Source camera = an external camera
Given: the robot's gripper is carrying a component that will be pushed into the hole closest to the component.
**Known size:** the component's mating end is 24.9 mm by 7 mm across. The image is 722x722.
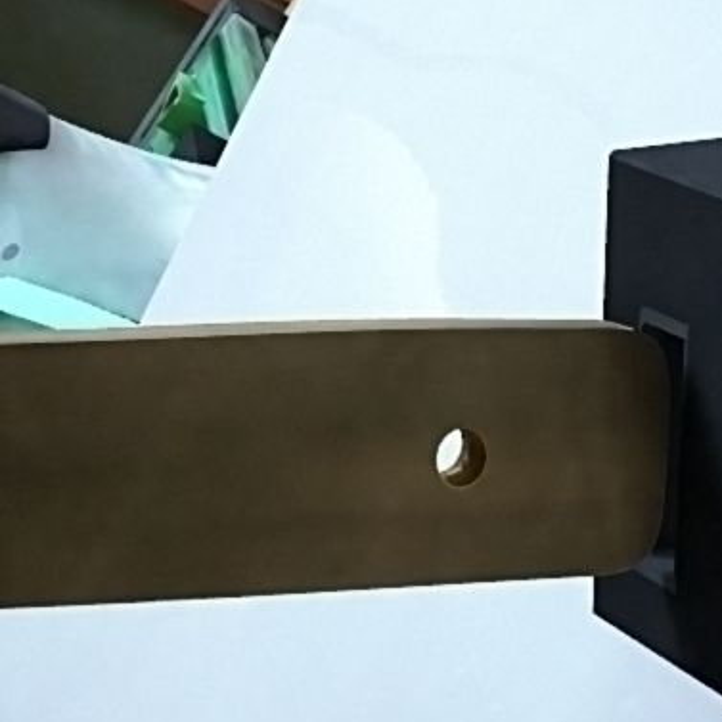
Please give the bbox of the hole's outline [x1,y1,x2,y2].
[630, 318, 684, 578]
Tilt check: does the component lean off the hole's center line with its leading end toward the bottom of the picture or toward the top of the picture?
down
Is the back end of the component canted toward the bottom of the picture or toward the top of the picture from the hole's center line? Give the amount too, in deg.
up, 9°
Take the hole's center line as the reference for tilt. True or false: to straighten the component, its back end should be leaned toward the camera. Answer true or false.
true
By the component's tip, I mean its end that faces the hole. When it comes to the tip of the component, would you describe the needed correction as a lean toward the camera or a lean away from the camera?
Away
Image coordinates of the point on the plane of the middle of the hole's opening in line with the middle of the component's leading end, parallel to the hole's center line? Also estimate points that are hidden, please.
(661, 443)
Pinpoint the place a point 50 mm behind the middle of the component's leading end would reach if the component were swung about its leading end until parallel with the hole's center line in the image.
(190, 541)
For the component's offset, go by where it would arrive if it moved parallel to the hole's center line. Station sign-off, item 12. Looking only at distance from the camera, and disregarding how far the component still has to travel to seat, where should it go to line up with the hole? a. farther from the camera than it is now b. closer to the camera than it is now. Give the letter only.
a
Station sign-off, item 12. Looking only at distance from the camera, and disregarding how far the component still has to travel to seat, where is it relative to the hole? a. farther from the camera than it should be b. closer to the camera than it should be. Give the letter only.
b
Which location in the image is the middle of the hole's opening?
(656, 449)
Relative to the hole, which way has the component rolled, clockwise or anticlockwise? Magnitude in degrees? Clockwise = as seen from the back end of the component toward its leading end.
anticlockwise, 7°
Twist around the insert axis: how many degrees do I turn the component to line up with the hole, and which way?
7°, clockwise
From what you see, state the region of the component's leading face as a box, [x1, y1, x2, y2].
[633, 339, 674, 551]
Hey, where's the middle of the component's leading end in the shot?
(652, 444)
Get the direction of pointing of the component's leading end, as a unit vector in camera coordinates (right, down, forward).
[0.88, -0.02, 0.48]
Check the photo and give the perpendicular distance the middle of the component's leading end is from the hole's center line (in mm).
1 mm
